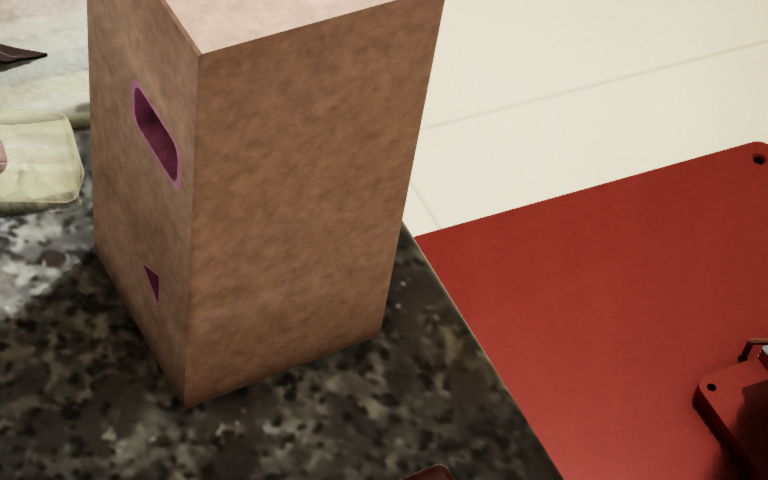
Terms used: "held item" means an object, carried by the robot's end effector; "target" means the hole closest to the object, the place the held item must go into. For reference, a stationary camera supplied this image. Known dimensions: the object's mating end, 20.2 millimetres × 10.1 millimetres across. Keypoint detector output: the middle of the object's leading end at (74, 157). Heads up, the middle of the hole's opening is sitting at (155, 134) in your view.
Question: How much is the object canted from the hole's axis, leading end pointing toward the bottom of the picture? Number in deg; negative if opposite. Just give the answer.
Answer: 18
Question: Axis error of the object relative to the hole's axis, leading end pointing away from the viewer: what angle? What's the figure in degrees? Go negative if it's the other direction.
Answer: 4
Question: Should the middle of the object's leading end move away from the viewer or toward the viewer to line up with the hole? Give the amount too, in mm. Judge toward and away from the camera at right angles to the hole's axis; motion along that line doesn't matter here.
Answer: Away, 2.7 mm
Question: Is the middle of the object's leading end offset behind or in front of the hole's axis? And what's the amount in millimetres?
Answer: In front, 2.7 mm
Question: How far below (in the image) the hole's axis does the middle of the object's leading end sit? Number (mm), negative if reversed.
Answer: -0.2
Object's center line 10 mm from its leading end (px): (25, 155)
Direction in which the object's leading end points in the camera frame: [0.88, 0.01, 0.48]
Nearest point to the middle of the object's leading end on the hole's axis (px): (71, 159)
